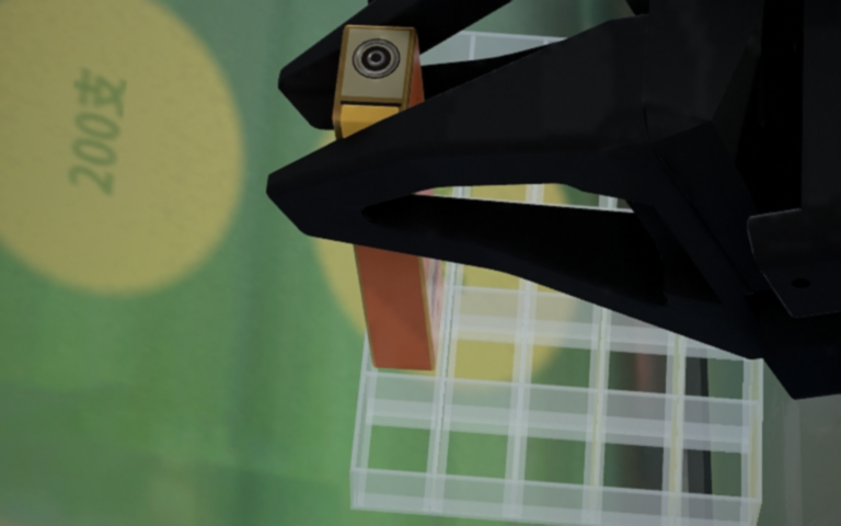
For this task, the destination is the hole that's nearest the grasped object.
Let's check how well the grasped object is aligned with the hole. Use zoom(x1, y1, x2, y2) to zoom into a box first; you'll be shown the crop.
zoom(260, 210, 490, 440)
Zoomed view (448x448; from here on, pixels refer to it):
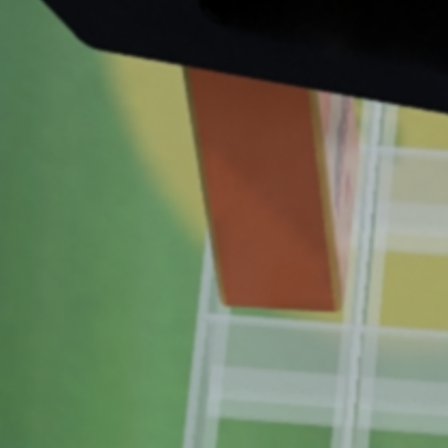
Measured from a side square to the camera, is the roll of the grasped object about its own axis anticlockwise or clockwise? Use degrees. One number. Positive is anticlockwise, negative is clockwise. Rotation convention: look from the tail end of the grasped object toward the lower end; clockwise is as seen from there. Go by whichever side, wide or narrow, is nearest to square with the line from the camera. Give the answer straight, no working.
-12
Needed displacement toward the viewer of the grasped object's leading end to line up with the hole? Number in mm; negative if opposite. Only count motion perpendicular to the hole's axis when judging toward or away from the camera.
-0.6
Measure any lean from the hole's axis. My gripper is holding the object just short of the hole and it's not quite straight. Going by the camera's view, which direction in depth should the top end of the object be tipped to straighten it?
Away from the camera
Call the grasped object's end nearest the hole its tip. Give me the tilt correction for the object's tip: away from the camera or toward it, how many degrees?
Toward the camera, 4°
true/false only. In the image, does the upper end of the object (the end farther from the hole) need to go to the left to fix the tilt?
false
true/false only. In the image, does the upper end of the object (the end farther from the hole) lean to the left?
true
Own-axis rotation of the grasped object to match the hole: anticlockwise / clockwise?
Anticlockwise
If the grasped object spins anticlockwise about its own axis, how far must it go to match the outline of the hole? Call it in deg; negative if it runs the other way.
2
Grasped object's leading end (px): [290, 227]
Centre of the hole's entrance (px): [289, 231]
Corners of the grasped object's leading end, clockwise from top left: [238, 140], [360, 146], [343, 316], [219, 309]
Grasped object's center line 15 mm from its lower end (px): [279, 146]
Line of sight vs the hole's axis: 32°
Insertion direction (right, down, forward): [-0.01, 0.56, 0.83]
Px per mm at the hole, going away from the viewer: 9.3
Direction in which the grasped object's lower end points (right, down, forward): [0.06, 0.49, 0.87]
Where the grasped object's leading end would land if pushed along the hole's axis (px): [290, 236]
